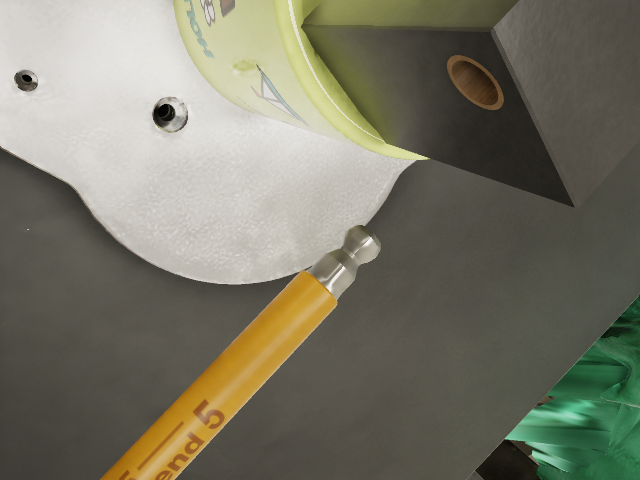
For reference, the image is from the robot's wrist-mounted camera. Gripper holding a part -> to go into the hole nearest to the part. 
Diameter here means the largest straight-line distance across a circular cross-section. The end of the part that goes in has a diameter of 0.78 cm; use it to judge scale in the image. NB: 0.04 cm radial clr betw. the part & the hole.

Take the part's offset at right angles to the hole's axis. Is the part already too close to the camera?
No
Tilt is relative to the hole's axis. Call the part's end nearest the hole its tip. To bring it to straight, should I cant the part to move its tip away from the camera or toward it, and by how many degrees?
Tip toward the camera, 5.3°
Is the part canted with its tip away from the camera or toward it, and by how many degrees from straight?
Tip away from the camera, 5.3°
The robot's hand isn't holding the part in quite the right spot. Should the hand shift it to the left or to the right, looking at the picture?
It should shift it to the left.
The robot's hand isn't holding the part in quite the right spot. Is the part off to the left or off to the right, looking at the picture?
It's off to the right.
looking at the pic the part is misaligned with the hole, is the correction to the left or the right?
to the left
